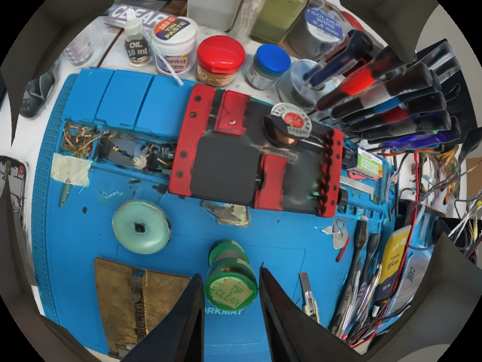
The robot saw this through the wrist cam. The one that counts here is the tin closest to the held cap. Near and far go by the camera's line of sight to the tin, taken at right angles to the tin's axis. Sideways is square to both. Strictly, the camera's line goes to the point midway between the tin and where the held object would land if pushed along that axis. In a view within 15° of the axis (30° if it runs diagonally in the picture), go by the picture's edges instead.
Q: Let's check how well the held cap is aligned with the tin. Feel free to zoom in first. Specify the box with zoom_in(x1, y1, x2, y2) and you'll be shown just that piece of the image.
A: zoom_in(160, 230, 260, 330)
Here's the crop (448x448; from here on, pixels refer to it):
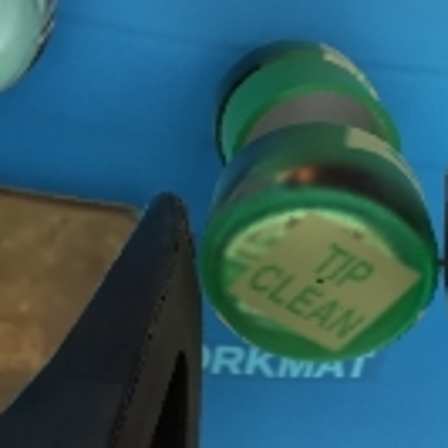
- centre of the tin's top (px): (318, 163)
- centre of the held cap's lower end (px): (318, 217)
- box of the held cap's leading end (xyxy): [211, 122, 424, 302]
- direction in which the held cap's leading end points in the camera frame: [-0.06, 0.04, 1.00]
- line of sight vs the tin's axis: 27°
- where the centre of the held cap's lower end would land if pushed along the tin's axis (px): (304, 187)
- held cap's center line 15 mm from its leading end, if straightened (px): (344, 270)
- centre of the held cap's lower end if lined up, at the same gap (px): (333, 191)

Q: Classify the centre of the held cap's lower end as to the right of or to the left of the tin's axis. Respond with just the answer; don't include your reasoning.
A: left

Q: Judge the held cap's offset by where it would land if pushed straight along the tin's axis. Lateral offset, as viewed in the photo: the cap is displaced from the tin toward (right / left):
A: Left

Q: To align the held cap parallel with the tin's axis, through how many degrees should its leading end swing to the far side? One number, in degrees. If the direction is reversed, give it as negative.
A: -5

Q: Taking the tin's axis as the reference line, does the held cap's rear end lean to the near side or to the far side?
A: near side

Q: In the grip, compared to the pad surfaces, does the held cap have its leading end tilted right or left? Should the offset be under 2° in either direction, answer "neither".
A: neither

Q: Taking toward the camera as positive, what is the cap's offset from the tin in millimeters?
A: -2.8 mm

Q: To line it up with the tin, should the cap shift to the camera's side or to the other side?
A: the camera's side
